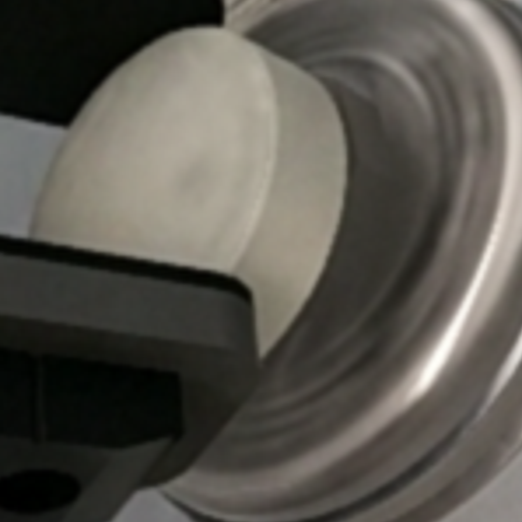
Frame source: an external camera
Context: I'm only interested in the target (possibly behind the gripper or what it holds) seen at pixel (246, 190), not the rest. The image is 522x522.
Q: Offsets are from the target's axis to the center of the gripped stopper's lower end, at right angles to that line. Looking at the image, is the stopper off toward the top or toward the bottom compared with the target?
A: It's off toward the bottom of the image.

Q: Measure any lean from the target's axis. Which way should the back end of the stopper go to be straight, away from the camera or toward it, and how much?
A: Toward the camera, 3 degrees.

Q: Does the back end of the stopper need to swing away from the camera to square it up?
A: No

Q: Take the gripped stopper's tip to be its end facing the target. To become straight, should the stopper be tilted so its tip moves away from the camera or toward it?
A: It should be tilted so its tip moves away from the camera.

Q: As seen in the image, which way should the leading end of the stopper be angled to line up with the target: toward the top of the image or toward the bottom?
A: bottom

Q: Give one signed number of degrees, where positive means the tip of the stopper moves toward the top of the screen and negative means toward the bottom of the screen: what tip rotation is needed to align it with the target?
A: -4

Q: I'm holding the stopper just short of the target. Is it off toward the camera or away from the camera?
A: It's off toward the camera.

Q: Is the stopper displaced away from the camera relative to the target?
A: No
